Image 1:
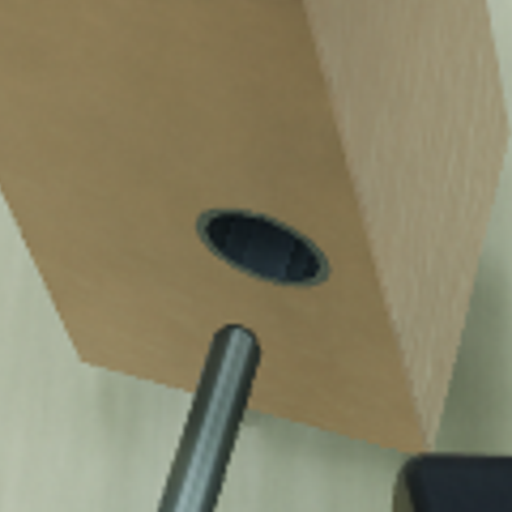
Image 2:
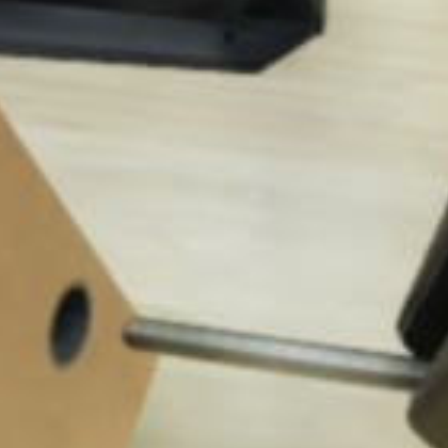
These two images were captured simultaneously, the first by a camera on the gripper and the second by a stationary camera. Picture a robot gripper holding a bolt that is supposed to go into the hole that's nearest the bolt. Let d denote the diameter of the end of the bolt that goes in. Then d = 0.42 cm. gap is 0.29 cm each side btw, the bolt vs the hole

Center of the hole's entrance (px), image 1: [262, 248]
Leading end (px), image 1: [240, 334]
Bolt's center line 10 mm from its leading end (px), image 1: [205, 447]
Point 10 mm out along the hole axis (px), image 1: [226, 356]
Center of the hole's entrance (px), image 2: [70, 324]
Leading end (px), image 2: [127, 331]
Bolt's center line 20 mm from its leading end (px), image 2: [276, 355]
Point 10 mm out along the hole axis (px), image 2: [140, 340]
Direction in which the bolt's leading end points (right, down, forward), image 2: [-0.91, -0.08, 0.41]
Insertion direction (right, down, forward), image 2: [-0.92, -0.15, 0.37]
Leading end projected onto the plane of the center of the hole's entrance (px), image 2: [71, 318]
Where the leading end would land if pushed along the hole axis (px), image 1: [268, 247]

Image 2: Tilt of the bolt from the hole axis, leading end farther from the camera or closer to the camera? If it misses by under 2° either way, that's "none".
Farther

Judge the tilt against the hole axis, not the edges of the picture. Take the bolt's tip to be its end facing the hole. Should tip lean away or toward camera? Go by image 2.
toward

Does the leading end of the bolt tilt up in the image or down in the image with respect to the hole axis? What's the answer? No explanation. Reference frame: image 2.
Down
